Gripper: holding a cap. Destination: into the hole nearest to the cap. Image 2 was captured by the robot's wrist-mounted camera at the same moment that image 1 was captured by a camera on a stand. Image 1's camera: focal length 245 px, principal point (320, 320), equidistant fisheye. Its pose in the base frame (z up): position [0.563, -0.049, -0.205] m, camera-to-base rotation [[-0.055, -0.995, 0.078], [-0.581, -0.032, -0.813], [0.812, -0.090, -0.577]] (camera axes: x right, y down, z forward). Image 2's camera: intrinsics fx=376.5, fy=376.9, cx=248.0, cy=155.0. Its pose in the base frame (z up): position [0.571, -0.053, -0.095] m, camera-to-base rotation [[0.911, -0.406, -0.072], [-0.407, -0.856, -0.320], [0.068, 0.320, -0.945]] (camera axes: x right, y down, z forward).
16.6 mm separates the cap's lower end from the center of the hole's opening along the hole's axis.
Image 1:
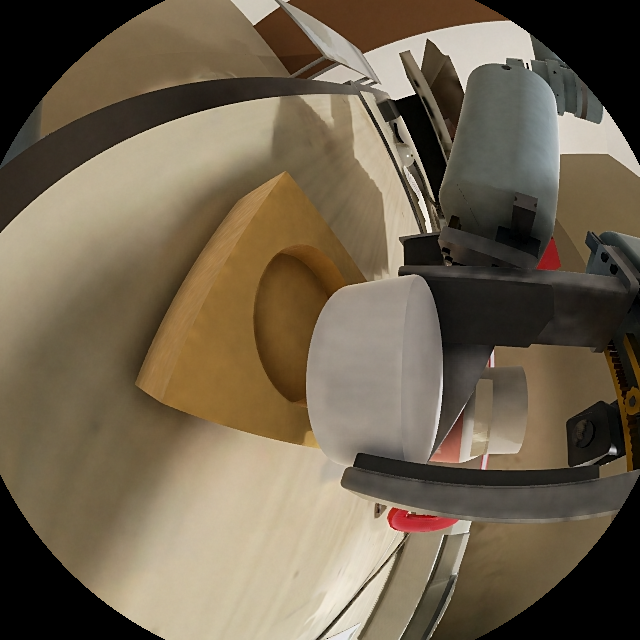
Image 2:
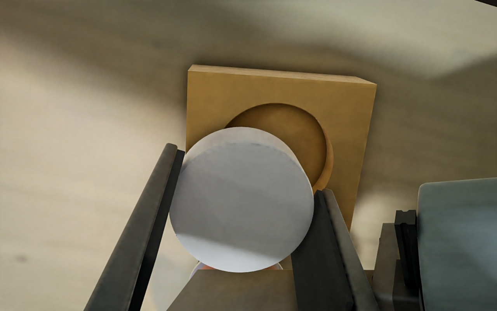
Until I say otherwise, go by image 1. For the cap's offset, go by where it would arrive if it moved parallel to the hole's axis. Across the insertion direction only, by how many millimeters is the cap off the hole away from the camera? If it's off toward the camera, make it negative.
-1 mm
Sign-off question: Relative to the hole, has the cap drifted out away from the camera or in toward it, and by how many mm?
In toward the camera, 1 mm
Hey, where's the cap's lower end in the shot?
(363, 375)
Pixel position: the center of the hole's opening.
(318, 324)
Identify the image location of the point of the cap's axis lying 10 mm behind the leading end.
(395, 376)
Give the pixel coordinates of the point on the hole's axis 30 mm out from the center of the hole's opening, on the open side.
(406, 315)
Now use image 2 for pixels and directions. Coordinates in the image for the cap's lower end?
(240, 189)
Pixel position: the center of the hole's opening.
(273, 163)
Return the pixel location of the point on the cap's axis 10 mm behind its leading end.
(241, 200)
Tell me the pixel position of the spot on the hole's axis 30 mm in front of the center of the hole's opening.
(283, 191)
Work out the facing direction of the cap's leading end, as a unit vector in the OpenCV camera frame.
[-0.06, -0.32, 0.95]
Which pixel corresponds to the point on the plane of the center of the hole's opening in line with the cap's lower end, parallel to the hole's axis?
(238, 174)
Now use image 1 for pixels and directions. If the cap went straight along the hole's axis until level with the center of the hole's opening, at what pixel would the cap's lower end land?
(317, 374)
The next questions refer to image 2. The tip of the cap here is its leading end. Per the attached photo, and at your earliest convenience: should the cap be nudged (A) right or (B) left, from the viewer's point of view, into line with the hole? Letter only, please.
A
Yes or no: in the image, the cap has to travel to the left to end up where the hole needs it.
No
